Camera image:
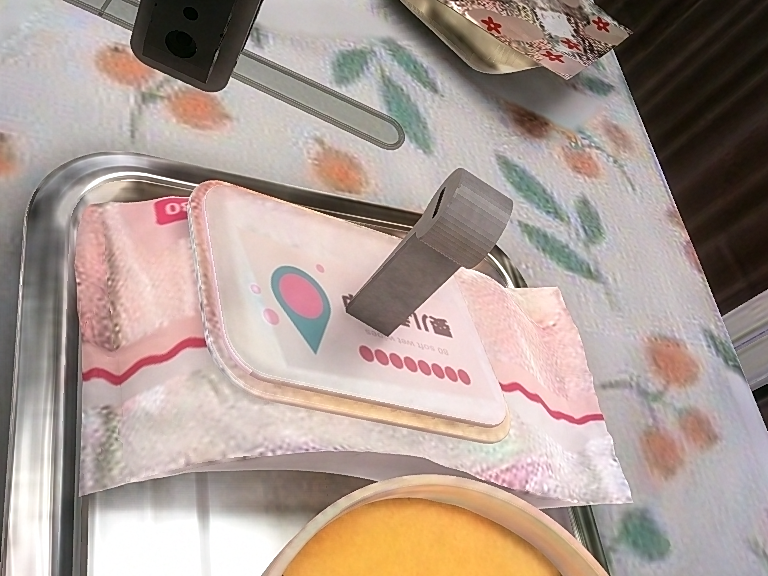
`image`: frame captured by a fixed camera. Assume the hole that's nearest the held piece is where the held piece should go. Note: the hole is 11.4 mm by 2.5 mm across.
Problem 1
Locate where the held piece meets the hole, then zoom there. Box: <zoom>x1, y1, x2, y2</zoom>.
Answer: <zoom>230, 0, 510, 280</zoom>
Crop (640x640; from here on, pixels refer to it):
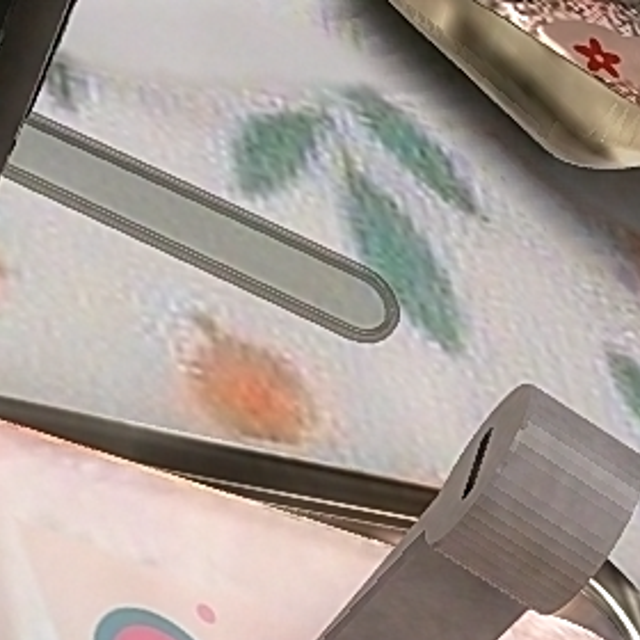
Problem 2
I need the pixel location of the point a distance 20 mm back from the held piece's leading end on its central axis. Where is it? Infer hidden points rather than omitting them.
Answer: (221, 241)
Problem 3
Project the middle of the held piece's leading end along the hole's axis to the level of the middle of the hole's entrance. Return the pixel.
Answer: (522, 402)
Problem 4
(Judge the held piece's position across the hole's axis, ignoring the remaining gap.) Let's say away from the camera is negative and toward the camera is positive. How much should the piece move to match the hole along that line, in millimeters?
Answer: -2.7 mm
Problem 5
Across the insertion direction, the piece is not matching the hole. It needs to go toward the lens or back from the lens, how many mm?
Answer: Back from the lens, 2.7 mm.
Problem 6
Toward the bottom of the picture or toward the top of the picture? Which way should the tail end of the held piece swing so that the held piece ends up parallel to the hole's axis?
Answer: up
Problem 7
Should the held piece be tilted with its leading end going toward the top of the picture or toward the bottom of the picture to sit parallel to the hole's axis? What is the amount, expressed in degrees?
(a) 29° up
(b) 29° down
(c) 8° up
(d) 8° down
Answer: d
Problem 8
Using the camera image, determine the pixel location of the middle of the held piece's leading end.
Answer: (398, 321)
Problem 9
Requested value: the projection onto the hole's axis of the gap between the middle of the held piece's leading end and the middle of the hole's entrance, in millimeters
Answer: 15.8
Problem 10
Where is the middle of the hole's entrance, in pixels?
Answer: (477, 463)
